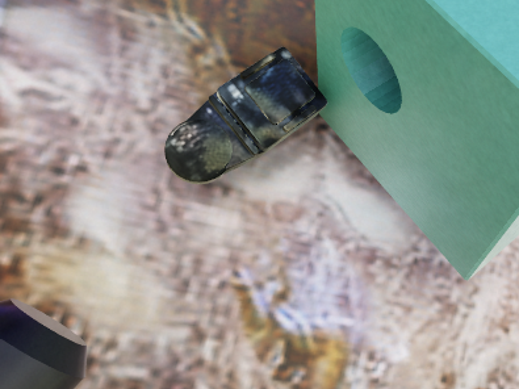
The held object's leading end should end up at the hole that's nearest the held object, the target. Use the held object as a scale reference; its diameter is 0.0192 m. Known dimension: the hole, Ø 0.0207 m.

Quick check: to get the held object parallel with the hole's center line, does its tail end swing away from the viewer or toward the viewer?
Away

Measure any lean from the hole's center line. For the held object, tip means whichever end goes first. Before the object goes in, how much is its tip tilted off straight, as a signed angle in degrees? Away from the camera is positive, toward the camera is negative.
+7°

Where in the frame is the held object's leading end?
(49, 322)

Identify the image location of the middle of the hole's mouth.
(370, 71)

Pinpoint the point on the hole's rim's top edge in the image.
(344, 29)

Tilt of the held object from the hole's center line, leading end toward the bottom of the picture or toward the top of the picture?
Up

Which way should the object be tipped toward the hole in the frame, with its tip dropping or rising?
dropping

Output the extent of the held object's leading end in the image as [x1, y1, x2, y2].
[2, 293, 93, 349]

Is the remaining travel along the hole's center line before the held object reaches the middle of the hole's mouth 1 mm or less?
No

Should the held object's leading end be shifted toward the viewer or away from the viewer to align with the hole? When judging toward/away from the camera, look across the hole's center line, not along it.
Away

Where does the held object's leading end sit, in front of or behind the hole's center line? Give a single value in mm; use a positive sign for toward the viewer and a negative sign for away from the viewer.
2

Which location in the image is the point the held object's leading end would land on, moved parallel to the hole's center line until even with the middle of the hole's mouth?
(393, 102)
